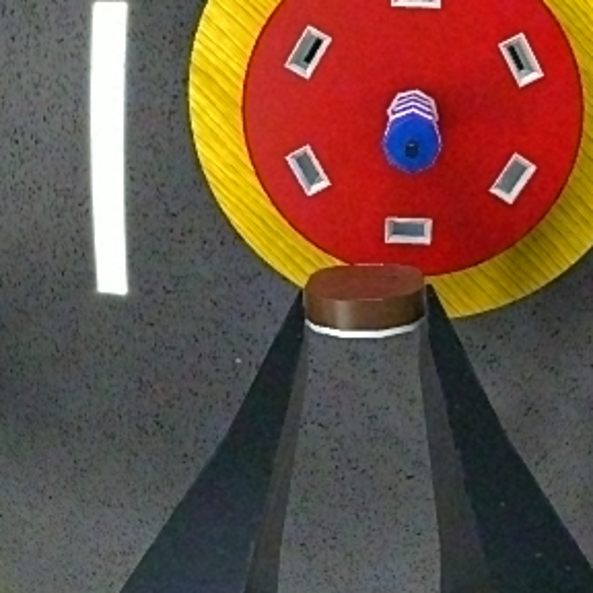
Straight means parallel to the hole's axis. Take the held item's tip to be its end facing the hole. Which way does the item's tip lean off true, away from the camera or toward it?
Away

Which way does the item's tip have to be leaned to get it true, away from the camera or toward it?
Toward

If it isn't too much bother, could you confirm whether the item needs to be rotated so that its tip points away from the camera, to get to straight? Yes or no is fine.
No

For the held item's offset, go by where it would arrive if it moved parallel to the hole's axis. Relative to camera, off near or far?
Far

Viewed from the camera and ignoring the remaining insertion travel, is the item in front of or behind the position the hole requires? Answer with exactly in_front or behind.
behind

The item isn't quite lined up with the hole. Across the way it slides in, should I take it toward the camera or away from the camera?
toward

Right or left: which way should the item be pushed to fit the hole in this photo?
It should be pushed to the right.

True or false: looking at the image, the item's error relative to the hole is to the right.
False
